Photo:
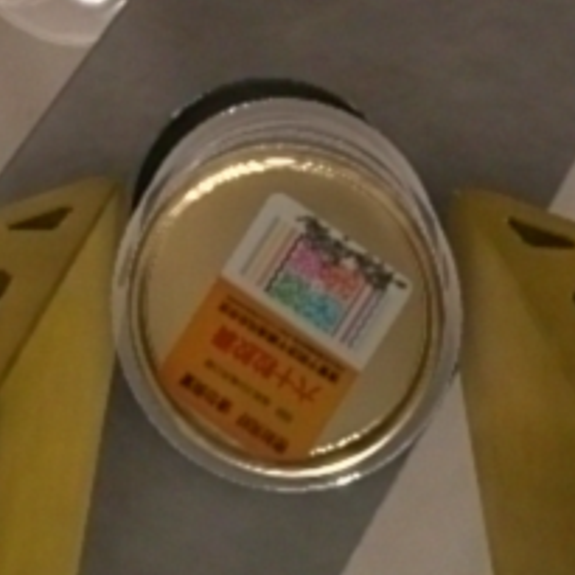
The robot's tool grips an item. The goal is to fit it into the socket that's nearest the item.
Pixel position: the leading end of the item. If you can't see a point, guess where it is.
[286, 250]
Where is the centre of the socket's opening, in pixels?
[268, 235]
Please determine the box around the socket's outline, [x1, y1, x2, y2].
[118, 78, 421, 409]
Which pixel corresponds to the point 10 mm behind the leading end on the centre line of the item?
[284, 288]
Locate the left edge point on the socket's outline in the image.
[117, 234]
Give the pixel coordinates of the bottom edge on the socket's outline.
[269, 409]
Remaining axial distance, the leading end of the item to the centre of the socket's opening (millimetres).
Unclear when looking along the axis: probably 1 to 13 mm. A look from the side would help.
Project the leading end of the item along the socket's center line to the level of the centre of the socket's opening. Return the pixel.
[285, 237]
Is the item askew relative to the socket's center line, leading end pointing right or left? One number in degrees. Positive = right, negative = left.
2
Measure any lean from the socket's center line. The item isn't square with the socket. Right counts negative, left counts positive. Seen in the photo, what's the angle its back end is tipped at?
2°
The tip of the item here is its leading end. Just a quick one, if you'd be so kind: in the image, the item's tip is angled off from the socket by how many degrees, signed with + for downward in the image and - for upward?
-10°
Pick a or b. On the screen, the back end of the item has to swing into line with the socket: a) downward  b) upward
b
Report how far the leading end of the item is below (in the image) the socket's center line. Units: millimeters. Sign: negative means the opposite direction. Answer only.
0.3
